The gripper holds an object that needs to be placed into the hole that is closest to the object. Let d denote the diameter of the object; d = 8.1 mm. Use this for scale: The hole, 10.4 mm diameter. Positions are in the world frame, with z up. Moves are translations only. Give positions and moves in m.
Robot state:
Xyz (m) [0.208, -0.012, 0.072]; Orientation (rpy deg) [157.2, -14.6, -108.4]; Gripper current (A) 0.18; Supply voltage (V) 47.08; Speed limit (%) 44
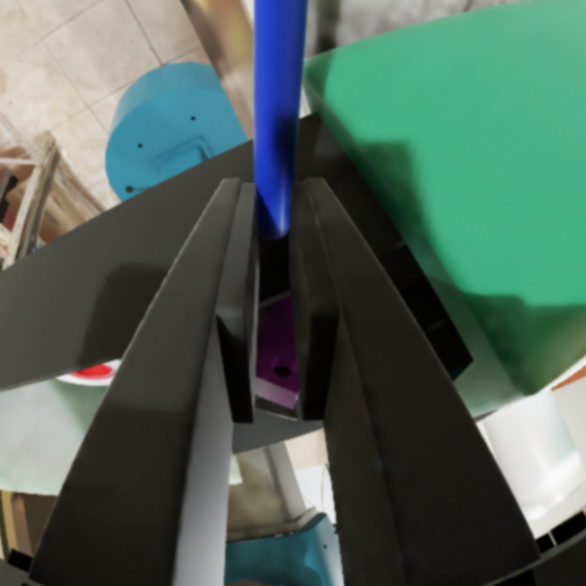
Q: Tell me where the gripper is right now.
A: [0.208, -0.012, 0.072]
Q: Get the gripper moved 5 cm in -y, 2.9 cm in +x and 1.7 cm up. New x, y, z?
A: [0.237, -0.062, 0.089]
